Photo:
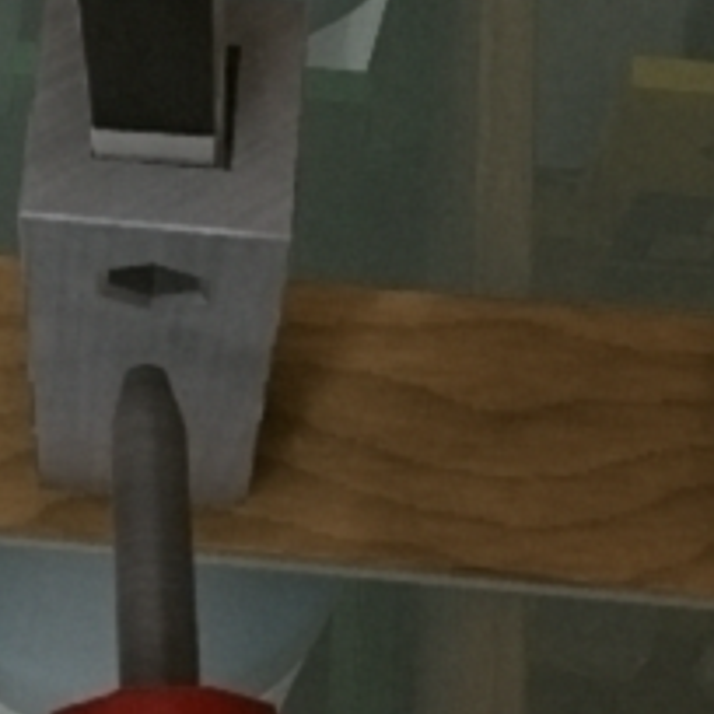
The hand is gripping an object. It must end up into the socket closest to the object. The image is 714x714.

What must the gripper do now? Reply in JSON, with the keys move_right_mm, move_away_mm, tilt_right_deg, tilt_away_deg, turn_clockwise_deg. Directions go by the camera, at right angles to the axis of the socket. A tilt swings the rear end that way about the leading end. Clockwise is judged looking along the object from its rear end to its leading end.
{"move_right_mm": 0.0, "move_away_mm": -6.0, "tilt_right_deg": -7, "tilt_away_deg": 4, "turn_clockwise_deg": 0}
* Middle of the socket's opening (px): (152, 286)
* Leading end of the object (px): (144, 371)
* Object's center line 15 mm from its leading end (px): (153, 557)
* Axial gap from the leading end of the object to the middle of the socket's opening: 4.7 mm
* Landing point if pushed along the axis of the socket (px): (150, 314)
